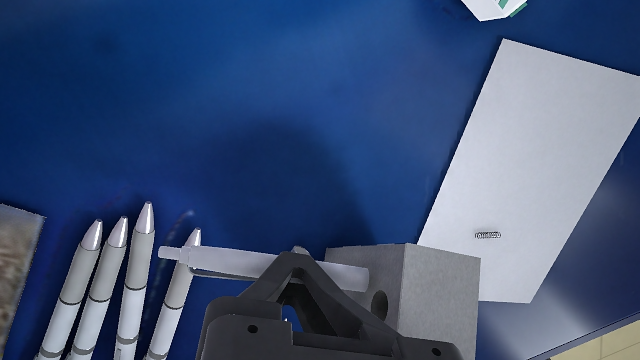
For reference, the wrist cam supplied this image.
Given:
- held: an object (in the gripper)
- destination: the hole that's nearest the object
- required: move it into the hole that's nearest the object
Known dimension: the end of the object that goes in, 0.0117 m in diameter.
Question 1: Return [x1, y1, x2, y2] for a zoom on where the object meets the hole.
[300, 200, 460, 360]
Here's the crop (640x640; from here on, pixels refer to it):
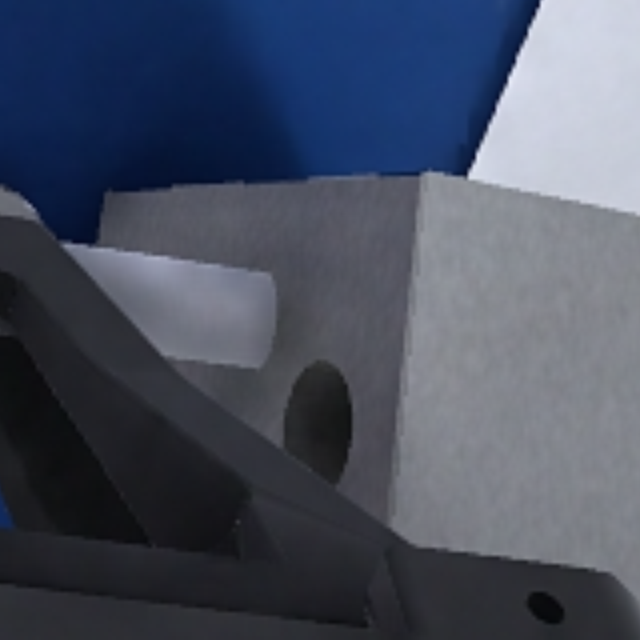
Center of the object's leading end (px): (261, 320)
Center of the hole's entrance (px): (316, 429)
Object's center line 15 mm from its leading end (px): (141, 304)
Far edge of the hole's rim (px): (282, 422)
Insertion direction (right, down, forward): [0.91, 0.22, 0.34]
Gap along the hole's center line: 1.9 mm
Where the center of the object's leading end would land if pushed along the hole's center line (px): (275, 322)
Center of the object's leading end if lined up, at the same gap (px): (301, 427)
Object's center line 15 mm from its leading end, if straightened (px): (149, 301)
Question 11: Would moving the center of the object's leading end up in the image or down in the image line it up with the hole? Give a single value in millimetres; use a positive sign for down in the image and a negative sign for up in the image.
11.3
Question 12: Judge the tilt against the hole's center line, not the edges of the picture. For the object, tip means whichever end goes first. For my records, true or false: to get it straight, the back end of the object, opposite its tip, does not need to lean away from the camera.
True
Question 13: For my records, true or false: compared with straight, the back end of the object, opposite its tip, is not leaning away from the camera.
False
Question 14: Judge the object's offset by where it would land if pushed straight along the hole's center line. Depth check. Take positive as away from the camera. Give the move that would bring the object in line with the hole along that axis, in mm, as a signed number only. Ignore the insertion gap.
-12.5
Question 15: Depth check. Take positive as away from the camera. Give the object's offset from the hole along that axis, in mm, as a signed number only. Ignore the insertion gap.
+12.5
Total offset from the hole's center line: 16.9 mm
